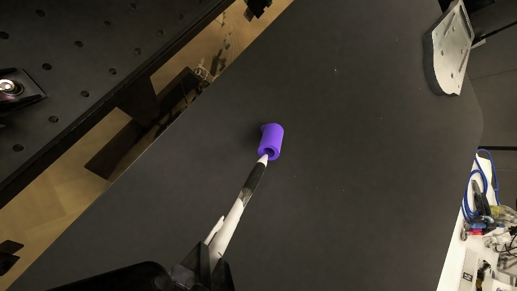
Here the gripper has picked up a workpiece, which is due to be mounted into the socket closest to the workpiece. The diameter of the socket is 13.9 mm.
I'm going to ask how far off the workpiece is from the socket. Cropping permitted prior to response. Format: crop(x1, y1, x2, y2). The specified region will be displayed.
crop(210, 120, 310, 220)
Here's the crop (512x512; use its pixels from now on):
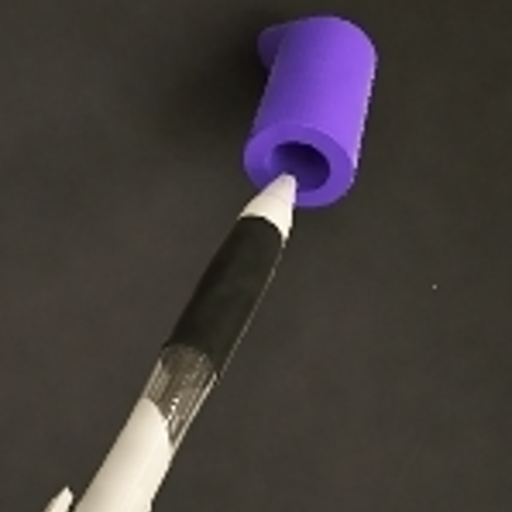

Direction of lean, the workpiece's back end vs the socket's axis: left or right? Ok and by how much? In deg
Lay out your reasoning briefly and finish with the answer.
Leading end at (287, 180)
50 mm back along its center line: (196, 352)
If it were straight, that would be at (233, 379)
The difference has a component of 42.4 px left
At about 5.94 px/mm, that's 42.4 / 5.94 = 7.1 mm
Its back end leans asin(7.1 / 50) = 8° that way, so its leading end points right
Answer: 8° left

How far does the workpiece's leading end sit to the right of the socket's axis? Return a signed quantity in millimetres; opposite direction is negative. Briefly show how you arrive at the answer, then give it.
Leading end at (287, 180), socket at (297, 167)
Gap along the axis ≈ 2.4 mm
Pushed straight in, it lands at (289, 173)
Its miss has a component of 6.2 px left
Scale that way ≈ 4.74 px/mm
Offset = 6.2 / 4.74 = 1.3 mm
Answer: -1.3

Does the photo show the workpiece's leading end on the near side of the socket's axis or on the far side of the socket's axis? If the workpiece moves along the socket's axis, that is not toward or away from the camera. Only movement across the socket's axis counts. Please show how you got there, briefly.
Leading end at (287, 180), socket at (297, 167)
Gap along the axis ≈ 2.4 mm
Pushed straight in, it lands at (289, 173)
Its miss has a component of 7.7 px to the far side
Scale that way ≈ 3.43 px/mm
Offset = 7.7 / 3.43 = 2.2 mm
Answer: Far side

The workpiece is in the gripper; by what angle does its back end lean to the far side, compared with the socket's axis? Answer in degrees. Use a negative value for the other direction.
-4

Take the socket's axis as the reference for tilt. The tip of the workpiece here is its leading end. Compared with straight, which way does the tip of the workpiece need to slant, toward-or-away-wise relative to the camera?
Toward the camera
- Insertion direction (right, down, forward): [0.22, -0.63, 0.74]
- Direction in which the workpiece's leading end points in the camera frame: [0.34, -0.53, 0.77]
